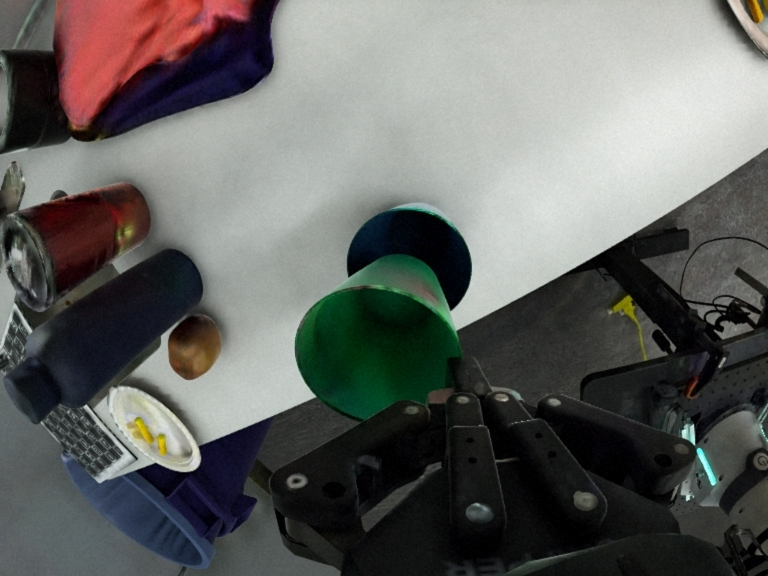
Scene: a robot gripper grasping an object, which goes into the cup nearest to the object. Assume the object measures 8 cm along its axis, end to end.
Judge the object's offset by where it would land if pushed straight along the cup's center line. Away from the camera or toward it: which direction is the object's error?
Away from the camera.
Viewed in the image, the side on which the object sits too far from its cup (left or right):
Left
